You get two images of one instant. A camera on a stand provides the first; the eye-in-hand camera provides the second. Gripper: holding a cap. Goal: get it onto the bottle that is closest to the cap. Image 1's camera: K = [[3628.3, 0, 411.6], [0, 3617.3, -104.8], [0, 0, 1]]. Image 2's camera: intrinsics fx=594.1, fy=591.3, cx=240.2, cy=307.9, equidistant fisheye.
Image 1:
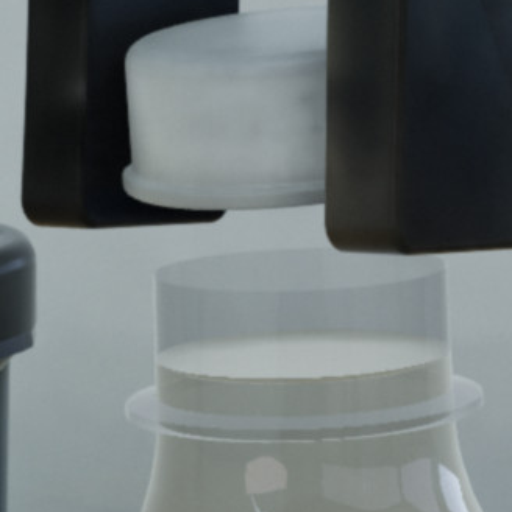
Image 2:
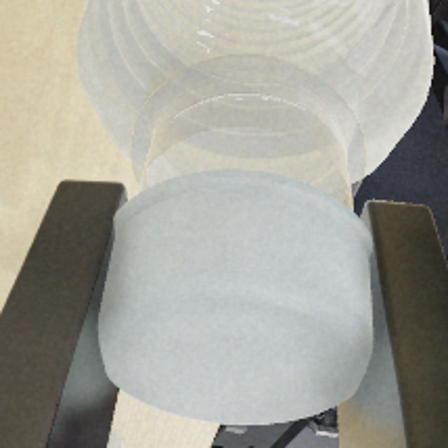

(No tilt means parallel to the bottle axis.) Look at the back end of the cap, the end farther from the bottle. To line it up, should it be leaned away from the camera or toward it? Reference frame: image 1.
Away

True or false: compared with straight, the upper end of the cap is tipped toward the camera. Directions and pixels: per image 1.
True

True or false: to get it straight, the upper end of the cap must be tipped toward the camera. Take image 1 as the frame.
False

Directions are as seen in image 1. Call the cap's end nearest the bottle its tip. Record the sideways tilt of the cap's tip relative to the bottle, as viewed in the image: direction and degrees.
Right, 3°

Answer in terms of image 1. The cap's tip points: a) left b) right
b

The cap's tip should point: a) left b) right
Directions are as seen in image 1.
a
